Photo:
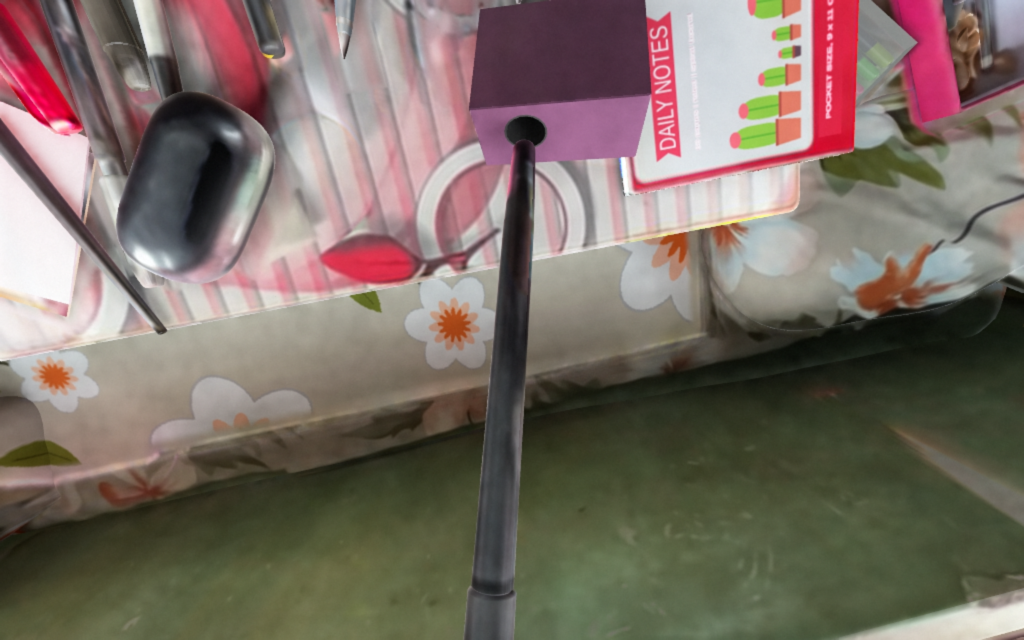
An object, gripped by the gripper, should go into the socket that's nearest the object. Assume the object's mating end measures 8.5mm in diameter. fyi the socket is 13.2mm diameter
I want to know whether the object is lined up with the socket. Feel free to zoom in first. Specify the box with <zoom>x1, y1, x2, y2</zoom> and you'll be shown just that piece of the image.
<zoom>460, 50, 620, 210</zoom>
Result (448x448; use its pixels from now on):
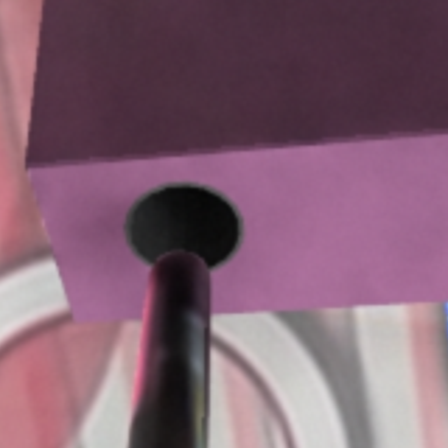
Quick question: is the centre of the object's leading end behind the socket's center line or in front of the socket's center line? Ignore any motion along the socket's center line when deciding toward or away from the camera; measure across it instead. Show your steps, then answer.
Leading end at (180, 269), socket at (184, 231)
Gap along the axis ≈ 8.3 mm
Pushed straight in, it lands at (184, 211)
Its miss has a component of 20.2 px toward the viewer
Scale that way ≈ 6.65 px/mm
Offset = 20.2 / 6.65 = 3.0 mm
So: In front
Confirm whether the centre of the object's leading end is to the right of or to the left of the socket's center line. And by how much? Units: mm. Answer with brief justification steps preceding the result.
Leading end at (180, 269), socket at (184, 231)
Gap along the axis ≈ 8.3 mm
Pushed straight in, it lands at (184, 211)
Its miss has a component of 1.3 px to the left
Scale that way ≈ 8.38 px/mm
Offset = 1.3 / 8.38 = 0.2 mm
So: Left, 0.2 mm
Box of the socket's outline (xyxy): [128, 185, 239, 272]
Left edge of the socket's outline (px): (128, 228)
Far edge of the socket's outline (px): (181, 272)
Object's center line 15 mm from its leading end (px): (173, 375)
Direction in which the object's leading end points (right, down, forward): [0.07, -0.94, 0.33]
